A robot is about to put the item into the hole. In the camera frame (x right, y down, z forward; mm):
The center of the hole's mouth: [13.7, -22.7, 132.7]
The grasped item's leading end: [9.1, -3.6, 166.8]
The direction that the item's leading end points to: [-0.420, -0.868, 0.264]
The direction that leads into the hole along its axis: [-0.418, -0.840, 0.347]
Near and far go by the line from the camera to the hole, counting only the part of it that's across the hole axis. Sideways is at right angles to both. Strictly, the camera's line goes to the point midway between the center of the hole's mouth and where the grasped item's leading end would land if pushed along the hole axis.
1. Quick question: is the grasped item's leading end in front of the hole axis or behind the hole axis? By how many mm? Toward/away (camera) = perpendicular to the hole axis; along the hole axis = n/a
35.5 mm behind
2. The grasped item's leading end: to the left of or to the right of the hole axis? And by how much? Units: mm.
16.9 mm left
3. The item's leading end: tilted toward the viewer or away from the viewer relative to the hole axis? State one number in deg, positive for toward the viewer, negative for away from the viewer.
5
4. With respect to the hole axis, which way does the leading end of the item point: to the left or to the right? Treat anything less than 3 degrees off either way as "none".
none
